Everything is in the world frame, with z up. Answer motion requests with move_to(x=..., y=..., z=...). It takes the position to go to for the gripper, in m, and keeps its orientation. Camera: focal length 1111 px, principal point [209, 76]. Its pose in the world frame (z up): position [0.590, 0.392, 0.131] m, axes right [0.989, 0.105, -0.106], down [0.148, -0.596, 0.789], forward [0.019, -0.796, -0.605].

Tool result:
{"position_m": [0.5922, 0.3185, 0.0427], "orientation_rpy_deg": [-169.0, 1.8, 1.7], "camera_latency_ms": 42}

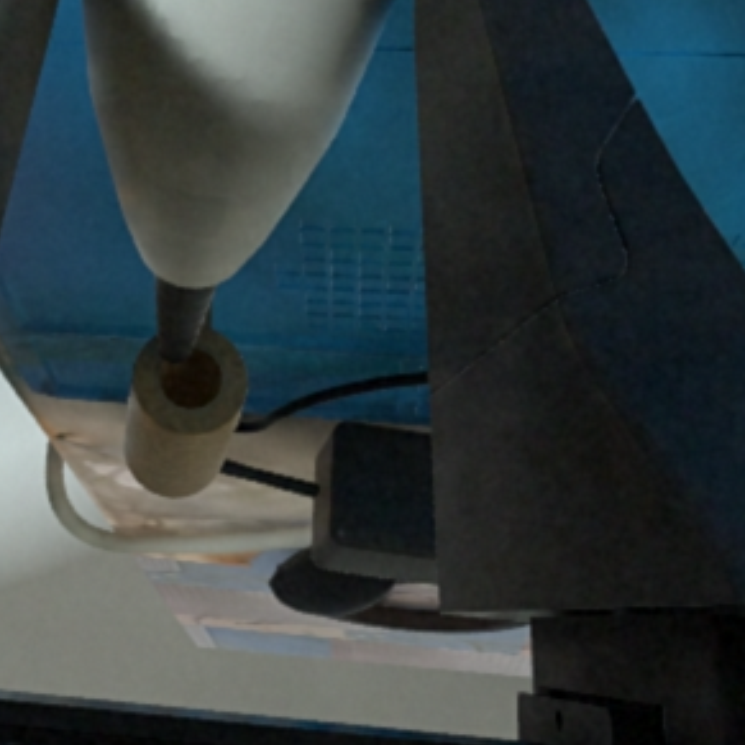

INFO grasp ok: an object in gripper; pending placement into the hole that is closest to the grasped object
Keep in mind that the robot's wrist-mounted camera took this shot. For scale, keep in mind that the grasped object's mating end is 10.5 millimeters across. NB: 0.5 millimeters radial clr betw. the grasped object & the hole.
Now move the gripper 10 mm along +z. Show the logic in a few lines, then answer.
Now at [0.5922, 0.3185, 0.0427]
Move by [0.0000, 0.0000, 0.0100]
x: 0.5922 + 0.0000 = 0.5922
y: 0.3185 + 0.0000 = 0.3185
z: 0.0427 + 0.0100 = 0.0527
Final answer: move_to(x=0.5922, y=0.3185, z=0.0527)
